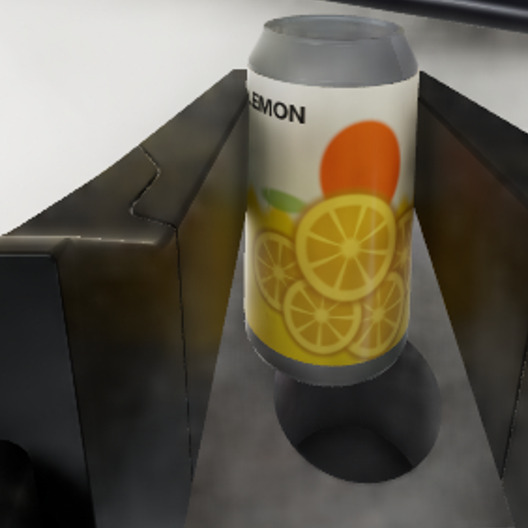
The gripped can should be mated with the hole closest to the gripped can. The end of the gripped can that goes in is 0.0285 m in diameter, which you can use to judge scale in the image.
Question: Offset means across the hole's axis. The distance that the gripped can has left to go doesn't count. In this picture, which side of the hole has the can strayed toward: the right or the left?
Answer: It has strayed toward the left.
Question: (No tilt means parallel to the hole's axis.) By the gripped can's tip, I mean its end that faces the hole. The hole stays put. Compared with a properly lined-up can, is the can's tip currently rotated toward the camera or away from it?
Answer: The tip is rotated 10° toward the camera.
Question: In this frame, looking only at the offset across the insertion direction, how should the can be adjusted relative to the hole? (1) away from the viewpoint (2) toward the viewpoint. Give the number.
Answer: 2
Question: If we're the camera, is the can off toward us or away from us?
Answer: away from us
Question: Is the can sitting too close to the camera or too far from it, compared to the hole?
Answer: Too far
